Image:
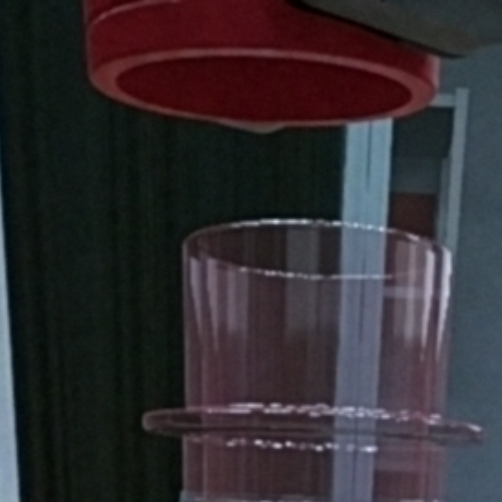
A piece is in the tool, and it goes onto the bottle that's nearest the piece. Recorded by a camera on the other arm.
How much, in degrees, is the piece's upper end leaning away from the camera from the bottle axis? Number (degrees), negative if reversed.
-6
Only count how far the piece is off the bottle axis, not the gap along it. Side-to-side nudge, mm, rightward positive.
5.1 mm
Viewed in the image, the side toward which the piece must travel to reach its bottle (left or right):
Right
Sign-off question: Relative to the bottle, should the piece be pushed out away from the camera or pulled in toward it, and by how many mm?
Out away from the camera, 2.4 mm
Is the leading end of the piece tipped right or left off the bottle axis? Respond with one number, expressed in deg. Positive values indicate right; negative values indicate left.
+2
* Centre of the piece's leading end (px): (265, 92)
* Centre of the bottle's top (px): (319, 250)
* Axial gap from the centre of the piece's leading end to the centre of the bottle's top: 10.8 mm
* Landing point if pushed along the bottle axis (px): (263, 241)
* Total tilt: 6°
